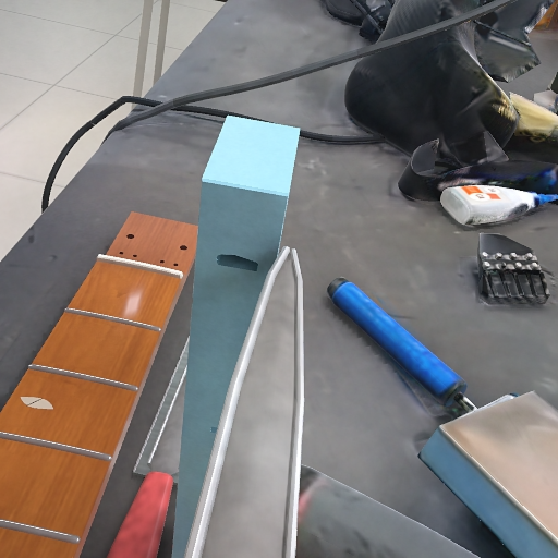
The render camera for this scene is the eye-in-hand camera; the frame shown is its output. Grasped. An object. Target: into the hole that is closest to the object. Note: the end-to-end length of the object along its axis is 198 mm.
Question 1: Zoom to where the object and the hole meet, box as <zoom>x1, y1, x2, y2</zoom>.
<zoom>140, 190, 380, 430</zoom>
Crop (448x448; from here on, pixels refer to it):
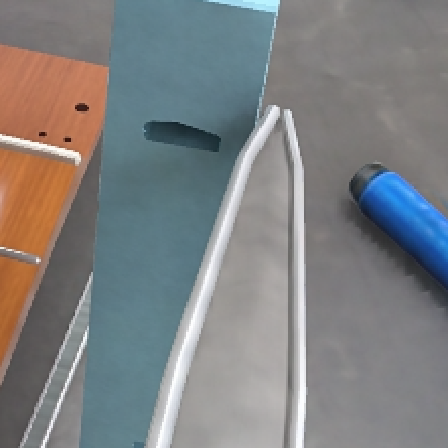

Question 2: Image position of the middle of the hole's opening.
(182, 134)

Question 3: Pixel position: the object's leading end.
(278, 112)

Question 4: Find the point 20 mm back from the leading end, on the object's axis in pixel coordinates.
(263, 210)

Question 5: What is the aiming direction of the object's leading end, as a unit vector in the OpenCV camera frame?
[0.08, -0.47, 0.88]

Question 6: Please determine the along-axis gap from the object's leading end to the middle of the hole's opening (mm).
1 mm

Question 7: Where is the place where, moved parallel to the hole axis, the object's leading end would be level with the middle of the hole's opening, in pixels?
(279, 107)

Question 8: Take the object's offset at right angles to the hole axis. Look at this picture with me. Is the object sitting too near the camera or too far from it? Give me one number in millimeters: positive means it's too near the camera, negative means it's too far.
+6 mm

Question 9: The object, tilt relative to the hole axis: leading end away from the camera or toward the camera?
away

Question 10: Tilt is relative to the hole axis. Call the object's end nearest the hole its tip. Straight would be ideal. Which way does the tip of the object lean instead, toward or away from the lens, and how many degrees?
Away from the lens, 10°
